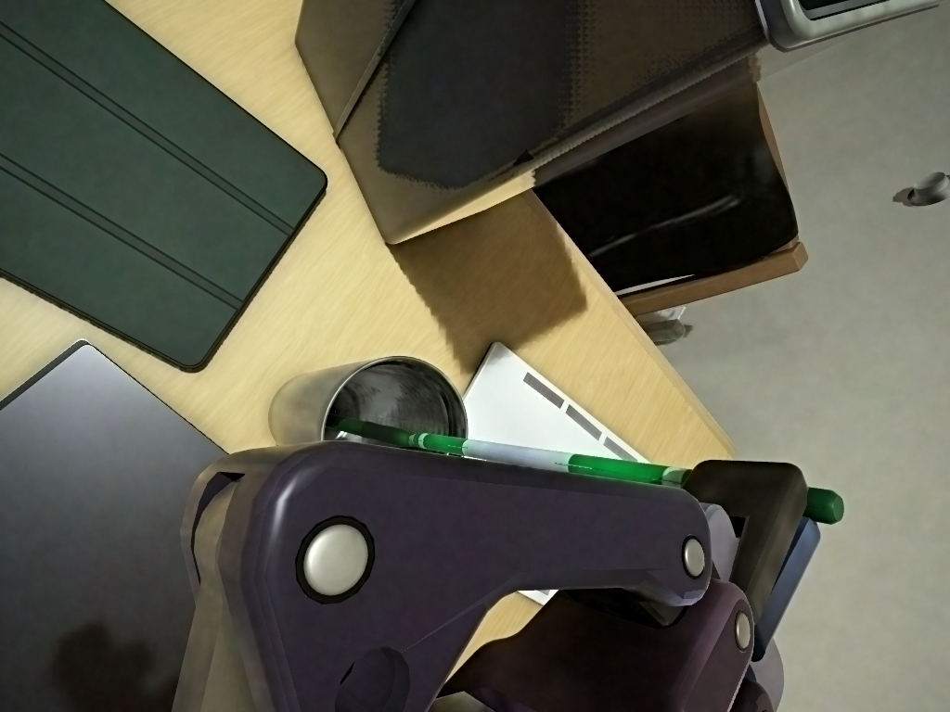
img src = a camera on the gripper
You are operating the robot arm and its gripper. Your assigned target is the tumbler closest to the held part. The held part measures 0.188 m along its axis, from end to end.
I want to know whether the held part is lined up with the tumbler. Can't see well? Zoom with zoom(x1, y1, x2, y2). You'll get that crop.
zoom(250, 280, 540, 570)
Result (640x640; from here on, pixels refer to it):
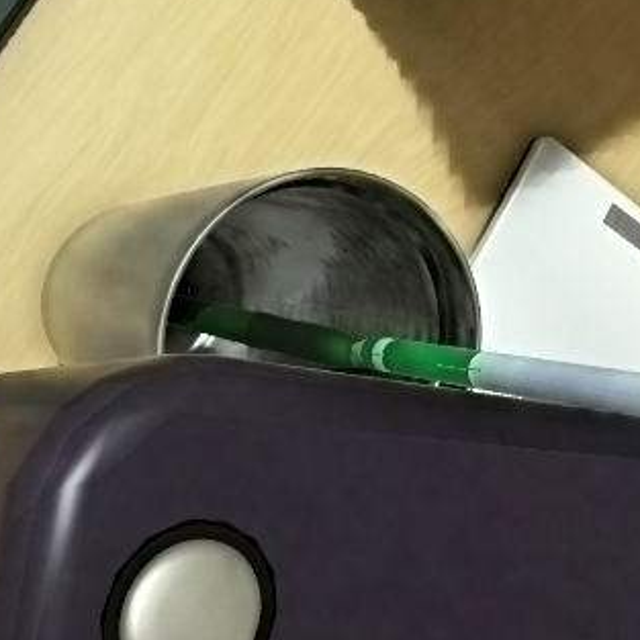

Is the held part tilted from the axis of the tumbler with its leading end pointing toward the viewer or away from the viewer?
toward

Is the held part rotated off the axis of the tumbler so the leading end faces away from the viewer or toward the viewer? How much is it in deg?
toward, 2.4°

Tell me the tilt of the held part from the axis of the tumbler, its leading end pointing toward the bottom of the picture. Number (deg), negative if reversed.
1.9

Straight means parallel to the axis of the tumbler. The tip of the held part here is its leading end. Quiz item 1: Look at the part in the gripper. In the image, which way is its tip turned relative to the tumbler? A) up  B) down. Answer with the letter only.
B

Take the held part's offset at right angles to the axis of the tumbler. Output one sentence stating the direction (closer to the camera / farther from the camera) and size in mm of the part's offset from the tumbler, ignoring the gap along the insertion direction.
The part is 4 mm farther from the camera.

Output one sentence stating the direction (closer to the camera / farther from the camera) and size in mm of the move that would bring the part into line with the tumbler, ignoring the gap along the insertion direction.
Move it 4 mm closer to the camera.

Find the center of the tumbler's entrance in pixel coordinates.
x=332, y=341

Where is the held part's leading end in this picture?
x=351, y=348

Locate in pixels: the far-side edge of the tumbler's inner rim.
x=472, y=375

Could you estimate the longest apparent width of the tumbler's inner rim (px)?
341 px

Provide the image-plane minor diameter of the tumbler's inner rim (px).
306 px

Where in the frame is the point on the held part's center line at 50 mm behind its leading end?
x=466, y=367

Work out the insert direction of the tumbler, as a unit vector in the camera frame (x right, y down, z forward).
[-0.51, 0.04, 0.86]

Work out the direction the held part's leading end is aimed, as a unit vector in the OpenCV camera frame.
[-0.55, 0.06, 0.83]

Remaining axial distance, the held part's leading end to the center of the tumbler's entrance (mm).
2 mm

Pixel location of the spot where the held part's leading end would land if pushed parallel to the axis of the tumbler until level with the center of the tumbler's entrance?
x=347, y=347

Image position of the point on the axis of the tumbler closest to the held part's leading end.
x=336, y=342

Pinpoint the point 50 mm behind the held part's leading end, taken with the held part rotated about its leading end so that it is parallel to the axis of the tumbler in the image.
x=455, y=374
